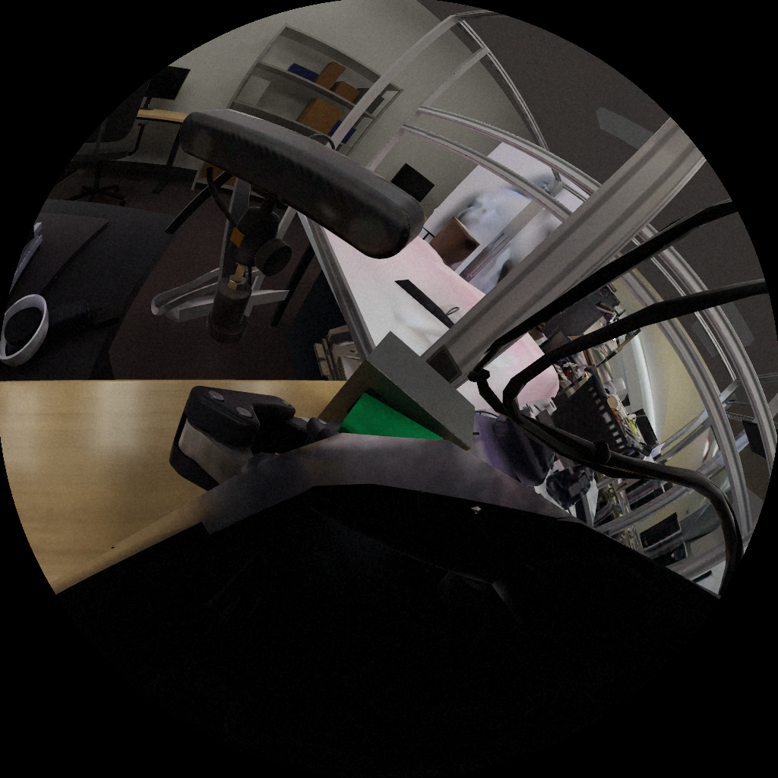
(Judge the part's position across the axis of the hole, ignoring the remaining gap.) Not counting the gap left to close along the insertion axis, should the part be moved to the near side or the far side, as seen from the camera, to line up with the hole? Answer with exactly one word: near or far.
far

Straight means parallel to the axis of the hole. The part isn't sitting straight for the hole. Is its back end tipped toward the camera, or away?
Toward

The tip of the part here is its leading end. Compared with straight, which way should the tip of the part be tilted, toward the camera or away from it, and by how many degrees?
Toward the camera, 2.5°

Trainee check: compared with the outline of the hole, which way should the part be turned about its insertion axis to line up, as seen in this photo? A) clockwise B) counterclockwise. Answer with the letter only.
A

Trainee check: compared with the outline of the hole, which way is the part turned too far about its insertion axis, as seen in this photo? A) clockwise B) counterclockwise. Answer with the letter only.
B

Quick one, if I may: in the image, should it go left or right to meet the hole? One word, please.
left

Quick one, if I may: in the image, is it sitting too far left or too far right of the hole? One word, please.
right

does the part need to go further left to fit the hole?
yes
